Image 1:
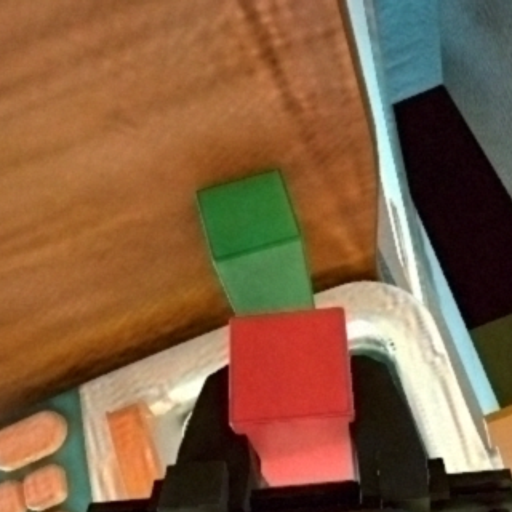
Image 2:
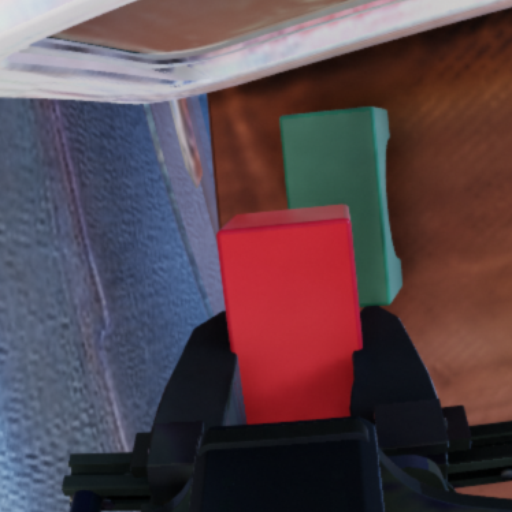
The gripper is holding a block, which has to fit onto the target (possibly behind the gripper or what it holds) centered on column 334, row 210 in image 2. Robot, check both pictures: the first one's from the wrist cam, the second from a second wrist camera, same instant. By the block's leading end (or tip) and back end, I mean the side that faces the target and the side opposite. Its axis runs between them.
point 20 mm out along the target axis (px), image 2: (318, 217)
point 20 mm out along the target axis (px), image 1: (286, 345)

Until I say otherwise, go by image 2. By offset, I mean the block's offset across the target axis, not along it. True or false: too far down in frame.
True
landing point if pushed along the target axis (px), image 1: (268, 256)
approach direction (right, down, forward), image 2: [0.22, -0.09, 0.97]
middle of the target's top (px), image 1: (272, 297)
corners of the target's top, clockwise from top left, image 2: (277, 115), (373, 104), (391, 306), (296, 311)
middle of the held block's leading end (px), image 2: (302, 322)
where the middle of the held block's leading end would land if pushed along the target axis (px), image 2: (333, 292)
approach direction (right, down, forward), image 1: [-0.28, -0.89, 0.37]
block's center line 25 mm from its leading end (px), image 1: (304, 440)
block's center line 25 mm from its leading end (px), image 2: (298, 350)
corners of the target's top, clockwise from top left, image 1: (211, 262), (304, 236), (319, 324), (248, 345)
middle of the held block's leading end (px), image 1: (299, 361)

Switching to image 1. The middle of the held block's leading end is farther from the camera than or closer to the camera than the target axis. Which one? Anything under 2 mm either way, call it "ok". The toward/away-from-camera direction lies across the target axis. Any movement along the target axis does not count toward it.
closer

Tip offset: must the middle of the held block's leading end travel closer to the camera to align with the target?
no
